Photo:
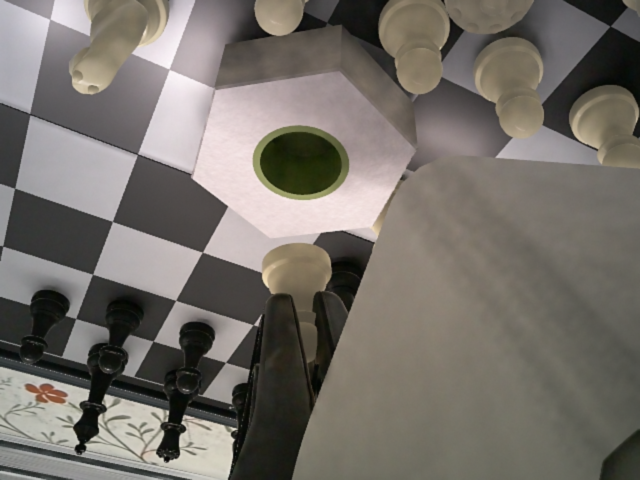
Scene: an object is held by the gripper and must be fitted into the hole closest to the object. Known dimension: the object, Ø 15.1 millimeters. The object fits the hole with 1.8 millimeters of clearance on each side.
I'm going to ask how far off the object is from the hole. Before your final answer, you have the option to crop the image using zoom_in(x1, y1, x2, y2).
zoom_in(120, 40, 410, 330)
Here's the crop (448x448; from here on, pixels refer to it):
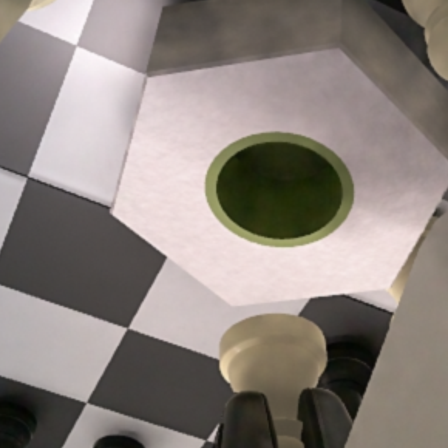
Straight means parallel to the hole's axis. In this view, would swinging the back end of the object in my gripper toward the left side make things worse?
No
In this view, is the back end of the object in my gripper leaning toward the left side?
No
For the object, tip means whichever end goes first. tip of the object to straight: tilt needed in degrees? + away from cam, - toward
+6°
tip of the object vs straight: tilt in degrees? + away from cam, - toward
-6°
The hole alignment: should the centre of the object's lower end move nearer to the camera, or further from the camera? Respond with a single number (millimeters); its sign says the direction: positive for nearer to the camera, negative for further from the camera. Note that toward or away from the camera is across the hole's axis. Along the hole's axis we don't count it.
10.7
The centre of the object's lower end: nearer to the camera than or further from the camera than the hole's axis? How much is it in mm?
further, 10.7 mm
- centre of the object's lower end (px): [272, 343]
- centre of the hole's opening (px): [279, 192]
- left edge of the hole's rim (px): [216, 186]
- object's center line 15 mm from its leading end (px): [278, 435]
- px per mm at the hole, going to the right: 6.8
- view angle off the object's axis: 55°
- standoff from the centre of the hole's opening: 20.4 mm
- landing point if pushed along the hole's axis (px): [280, 245]
